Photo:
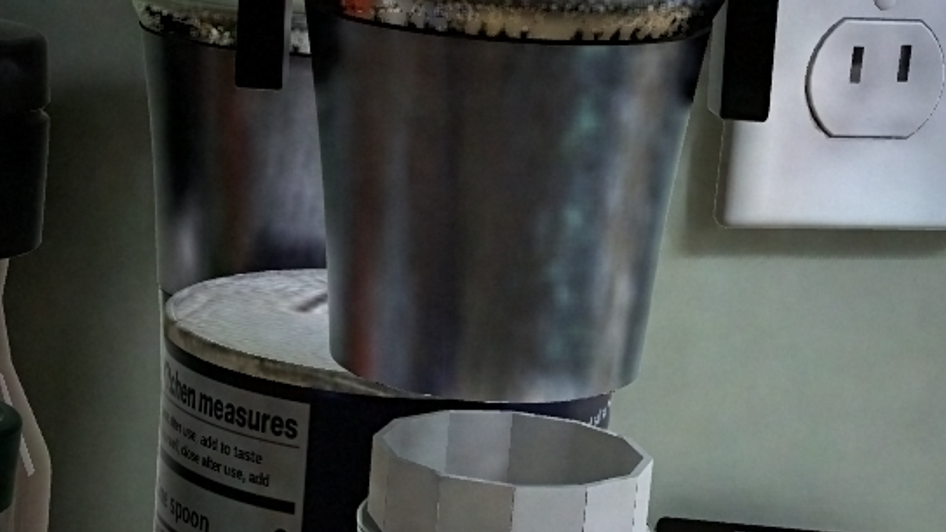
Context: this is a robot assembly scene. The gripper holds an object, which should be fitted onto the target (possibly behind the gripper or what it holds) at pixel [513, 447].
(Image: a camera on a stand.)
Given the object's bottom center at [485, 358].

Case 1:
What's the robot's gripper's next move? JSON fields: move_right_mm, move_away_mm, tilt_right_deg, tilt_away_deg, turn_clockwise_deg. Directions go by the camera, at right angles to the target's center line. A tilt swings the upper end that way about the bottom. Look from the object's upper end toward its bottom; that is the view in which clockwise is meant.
{"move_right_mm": 5.5, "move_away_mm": 5.2, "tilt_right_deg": 1, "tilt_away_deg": 2, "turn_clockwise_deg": 0}
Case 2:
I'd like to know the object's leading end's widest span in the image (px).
312
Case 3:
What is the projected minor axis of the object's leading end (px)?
83
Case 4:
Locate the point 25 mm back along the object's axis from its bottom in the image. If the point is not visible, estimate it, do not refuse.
[496, 199]
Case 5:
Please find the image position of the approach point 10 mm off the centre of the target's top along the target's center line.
[518, 385]
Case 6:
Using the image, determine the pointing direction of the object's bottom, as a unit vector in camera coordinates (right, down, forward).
[-0.07, 0.96, 0.27]
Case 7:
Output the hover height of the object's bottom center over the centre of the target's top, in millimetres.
15.1
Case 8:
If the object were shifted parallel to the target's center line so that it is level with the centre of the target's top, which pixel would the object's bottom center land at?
[477, 453]
